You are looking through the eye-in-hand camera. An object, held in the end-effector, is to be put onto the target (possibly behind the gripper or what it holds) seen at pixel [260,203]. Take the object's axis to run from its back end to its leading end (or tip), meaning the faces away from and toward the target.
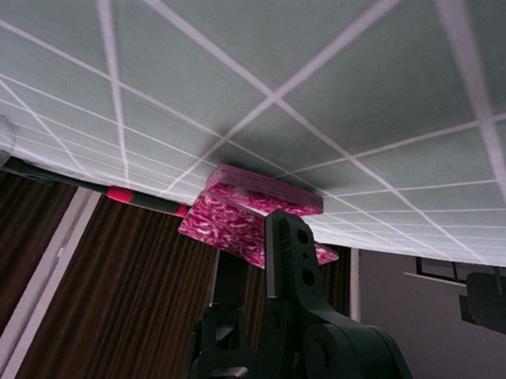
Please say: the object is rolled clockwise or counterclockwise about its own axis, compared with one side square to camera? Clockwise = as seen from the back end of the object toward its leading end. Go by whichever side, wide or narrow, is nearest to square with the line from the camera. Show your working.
Across its leading end, its midline runs from (189, 210) to (305, 263)
Square to the camera, that would run from (188, 225) to (322, 254)
So it's rolled about 26° clockwise
Answer: Clockwise
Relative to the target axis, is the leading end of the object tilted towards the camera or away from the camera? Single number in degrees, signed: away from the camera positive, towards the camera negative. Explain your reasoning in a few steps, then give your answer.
If it were straight, the object would be seen about 89° from end-on
It's seen about 64° from end-on
Its back end leans 89 - 64 = 25° towards the camera, so its leading end points away from the camera
Answer: 25
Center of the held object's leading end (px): (253, 239)
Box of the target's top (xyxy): [203, 184, 323, 216]
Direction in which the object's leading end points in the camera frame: [0.19, -0.73, 0.65]
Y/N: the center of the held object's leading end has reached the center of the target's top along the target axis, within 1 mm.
No
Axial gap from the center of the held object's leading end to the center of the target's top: 30.6 mm
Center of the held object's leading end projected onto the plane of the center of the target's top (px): (262, 194)
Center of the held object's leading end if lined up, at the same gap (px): (253, 240)
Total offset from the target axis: 27.9 mm
